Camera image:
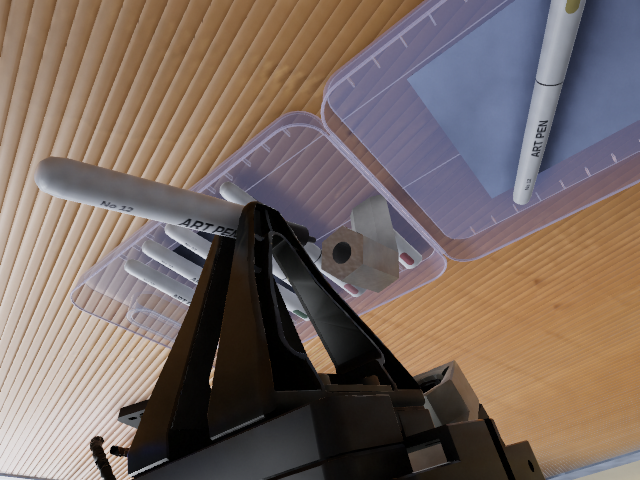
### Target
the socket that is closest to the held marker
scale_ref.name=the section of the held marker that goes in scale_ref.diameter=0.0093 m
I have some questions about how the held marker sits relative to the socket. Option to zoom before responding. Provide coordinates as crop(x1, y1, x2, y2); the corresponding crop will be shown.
crop(280, 210, 390, 320)
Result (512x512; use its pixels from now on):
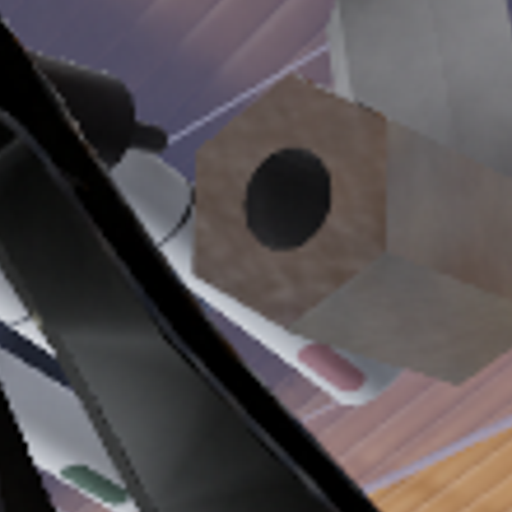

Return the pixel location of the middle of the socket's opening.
(287, 198)

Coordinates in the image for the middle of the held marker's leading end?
(162, 142)

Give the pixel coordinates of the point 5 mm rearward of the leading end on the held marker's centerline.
(126, 133)

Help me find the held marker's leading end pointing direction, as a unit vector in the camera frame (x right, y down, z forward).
[0.61, 0.15, 0.78]

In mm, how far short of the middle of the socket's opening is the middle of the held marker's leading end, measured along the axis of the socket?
26.2 mm

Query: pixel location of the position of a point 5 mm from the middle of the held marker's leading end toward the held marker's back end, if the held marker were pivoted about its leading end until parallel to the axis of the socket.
(128, 128)

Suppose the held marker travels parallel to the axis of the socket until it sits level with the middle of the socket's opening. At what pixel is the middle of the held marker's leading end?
(321, 206)

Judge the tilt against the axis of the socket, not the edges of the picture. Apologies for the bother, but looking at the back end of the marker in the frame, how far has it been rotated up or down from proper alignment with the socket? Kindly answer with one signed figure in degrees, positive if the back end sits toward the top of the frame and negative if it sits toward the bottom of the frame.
-6°

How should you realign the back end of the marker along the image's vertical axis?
Tilt it up

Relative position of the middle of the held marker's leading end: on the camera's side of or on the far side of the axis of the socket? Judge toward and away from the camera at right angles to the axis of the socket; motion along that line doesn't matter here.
Camera's side
